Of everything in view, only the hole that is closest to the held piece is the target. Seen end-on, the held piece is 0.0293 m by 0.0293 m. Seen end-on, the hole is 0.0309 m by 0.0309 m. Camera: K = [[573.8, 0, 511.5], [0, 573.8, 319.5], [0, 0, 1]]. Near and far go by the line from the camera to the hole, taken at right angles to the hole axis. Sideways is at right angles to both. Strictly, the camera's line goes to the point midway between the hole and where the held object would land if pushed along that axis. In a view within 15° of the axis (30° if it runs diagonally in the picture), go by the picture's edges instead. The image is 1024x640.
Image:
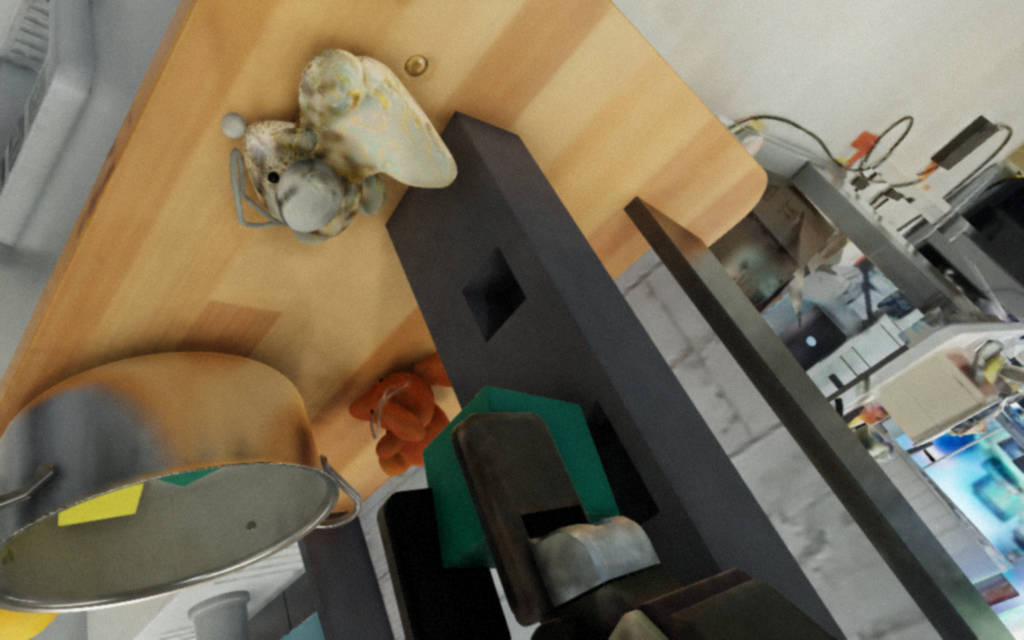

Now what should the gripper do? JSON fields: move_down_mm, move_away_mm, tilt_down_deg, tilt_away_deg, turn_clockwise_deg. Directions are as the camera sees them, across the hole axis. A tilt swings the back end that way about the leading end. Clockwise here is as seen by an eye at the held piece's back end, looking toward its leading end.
{"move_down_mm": 0.7, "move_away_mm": -0.6, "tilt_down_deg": 12, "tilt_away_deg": -3, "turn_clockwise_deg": 0}
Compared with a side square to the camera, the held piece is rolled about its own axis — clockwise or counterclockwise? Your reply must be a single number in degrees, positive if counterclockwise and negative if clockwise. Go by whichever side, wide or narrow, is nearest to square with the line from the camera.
31
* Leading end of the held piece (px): (561, 485)
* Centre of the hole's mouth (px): (587, 482)
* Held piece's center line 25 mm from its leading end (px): (478, 477)
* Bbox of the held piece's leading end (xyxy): [513, 403, 622, 568]
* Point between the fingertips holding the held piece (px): (448, 460)
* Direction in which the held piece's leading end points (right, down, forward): [0.79, 0.23, 0.57]
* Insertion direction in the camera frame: [0.73, 0.06, 0.68]
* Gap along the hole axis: 9 mm
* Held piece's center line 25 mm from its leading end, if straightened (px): (485, 500)
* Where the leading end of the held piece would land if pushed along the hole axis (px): (584, 480)
